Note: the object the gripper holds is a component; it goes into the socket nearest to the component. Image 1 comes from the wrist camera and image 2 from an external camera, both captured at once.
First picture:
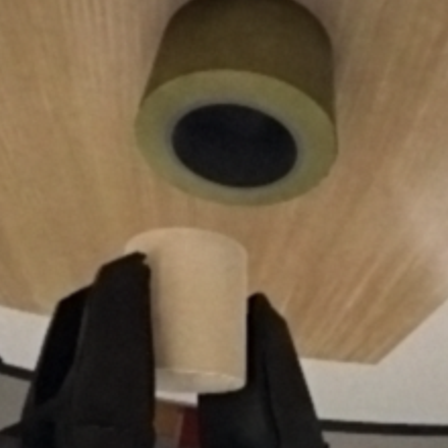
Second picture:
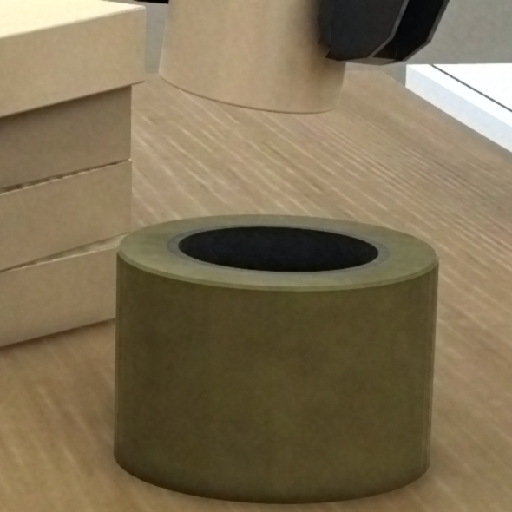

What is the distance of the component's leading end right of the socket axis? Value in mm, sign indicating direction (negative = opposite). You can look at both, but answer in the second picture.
-5
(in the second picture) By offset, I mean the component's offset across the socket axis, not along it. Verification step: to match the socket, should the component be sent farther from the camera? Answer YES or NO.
YES
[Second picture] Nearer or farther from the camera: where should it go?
farther
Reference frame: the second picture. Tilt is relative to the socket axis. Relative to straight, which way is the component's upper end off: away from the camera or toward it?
Its upper end is off toward the camera.
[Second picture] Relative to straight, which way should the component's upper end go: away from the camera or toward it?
Its upper end should go away from the camera.
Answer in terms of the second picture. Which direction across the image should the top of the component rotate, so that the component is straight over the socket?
Left
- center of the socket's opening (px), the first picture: [234, 149]
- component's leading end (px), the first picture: [186, 253]
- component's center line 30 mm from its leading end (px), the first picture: [179, 379]
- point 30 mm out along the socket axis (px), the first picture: [218, 253]
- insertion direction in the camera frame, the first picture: [0.17, -0.78, 0.61]
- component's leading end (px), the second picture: [248, 89]
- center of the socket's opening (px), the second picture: [278, 248]
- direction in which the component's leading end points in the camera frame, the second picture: [-0.17, 0.93, 0.31]
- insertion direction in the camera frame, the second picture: [-0.04, 0.96, 0.28]
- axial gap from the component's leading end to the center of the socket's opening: 27 mm
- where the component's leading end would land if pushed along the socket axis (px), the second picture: [243, 259]
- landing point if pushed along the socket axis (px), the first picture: [204, 162]
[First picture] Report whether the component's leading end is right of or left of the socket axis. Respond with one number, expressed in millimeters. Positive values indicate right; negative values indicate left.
-7
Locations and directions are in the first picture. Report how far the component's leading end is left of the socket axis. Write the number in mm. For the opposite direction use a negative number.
7
